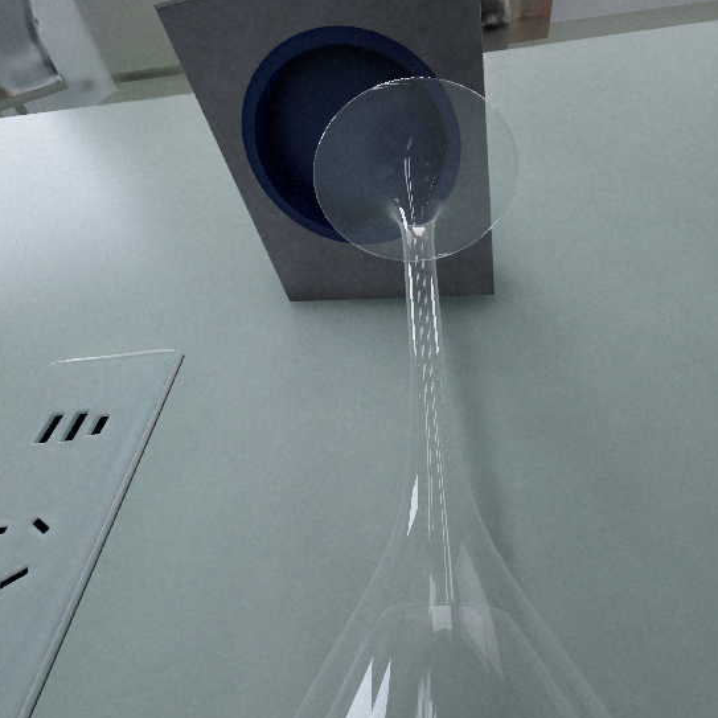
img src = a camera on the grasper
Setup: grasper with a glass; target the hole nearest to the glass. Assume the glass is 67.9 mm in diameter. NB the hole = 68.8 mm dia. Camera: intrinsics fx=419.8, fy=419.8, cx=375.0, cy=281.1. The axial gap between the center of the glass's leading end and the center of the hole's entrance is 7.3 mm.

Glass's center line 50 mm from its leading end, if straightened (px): (391, 274)
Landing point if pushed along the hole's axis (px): (416, 171)
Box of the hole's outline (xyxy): [254, 44, 445, 234]
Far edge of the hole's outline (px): (324, 227)
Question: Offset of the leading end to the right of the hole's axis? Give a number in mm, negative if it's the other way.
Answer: 24.6
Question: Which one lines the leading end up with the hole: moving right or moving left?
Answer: Left
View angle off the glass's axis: 31.3°
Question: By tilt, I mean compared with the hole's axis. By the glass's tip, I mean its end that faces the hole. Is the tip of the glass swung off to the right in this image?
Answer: No.
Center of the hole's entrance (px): (348, 153)
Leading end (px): (413, 181)
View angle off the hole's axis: 27.9°
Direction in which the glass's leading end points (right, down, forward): [0.03, -0.70, 0.71]
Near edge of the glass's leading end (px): (459, 83)
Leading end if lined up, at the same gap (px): (343, 162)
